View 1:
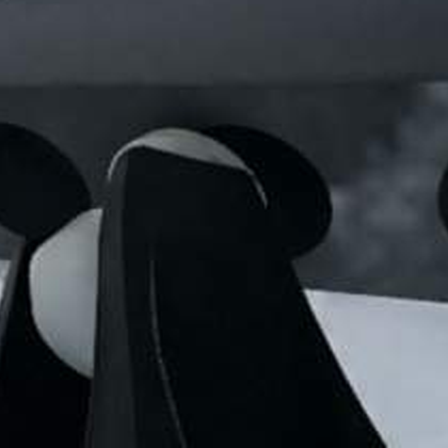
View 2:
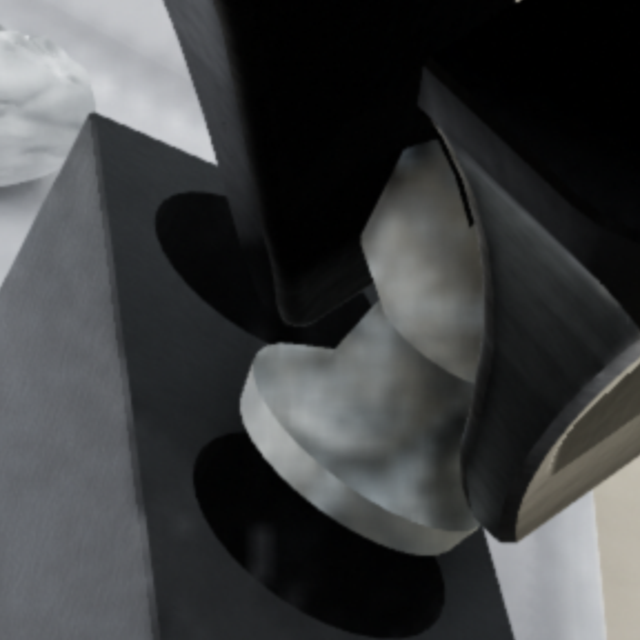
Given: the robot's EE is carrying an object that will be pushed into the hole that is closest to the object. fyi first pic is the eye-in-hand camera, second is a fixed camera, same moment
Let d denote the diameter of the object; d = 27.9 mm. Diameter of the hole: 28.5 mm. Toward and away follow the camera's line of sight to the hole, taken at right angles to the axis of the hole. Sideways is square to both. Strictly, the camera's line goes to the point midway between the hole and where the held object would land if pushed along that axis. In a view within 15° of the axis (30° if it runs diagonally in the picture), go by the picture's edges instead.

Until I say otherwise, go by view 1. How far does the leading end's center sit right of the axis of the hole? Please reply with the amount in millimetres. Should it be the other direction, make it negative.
-7.5
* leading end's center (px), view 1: (194, 196)
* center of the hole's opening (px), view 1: (246, 196)
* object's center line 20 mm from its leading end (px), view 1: (133, 274)
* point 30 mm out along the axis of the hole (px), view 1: (178, 332)
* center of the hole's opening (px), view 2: (321, 532)
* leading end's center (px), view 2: (350, 466)
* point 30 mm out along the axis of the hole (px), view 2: (489, 290)
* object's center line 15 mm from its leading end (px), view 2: (436, 346)
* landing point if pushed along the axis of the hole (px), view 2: (332, 493)
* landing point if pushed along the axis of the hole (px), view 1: (201, 182)
